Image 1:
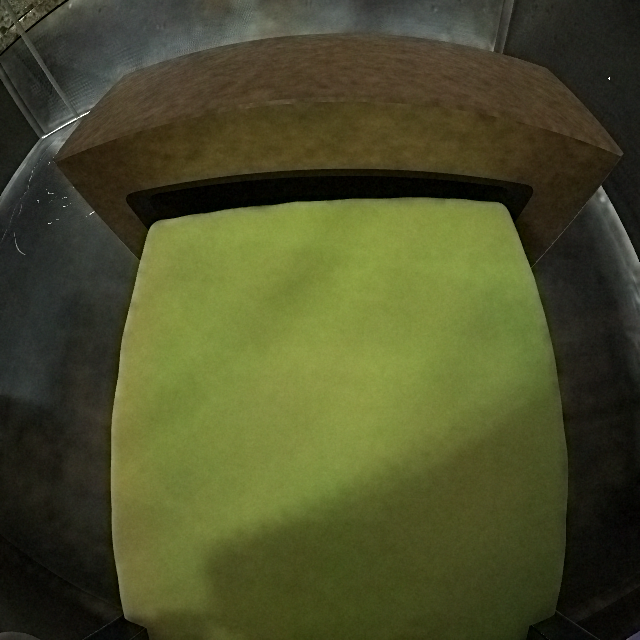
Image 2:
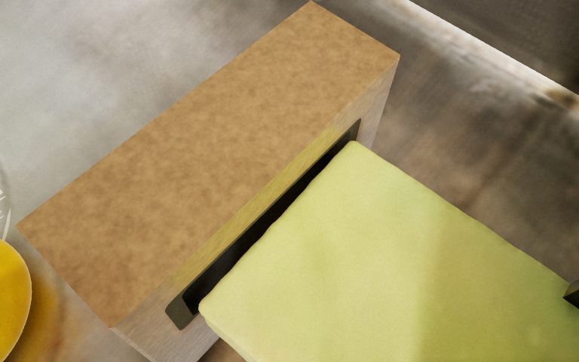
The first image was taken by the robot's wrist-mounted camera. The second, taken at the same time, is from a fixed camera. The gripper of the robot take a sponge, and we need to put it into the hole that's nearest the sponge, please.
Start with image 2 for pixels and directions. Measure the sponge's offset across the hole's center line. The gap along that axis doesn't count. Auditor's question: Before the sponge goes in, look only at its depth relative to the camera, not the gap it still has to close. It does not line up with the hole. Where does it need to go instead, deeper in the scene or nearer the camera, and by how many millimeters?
Nearer the camera, 1.5 mm

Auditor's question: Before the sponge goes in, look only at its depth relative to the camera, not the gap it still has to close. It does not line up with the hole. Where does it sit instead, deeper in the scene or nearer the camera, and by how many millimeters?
Deeper in the scene, 1.5 mm

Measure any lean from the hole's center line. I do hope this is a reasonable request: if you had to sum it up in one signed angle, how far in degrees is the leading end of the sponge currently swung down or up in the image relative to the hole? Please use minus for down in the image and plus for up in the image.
-2°

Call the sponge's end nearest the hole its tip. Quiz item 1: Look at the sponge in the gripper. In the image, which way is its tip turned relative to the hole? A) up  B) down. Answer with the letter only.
B

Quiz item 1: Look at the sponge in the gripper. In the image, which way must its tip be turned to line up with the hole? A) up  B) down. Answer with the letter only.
A
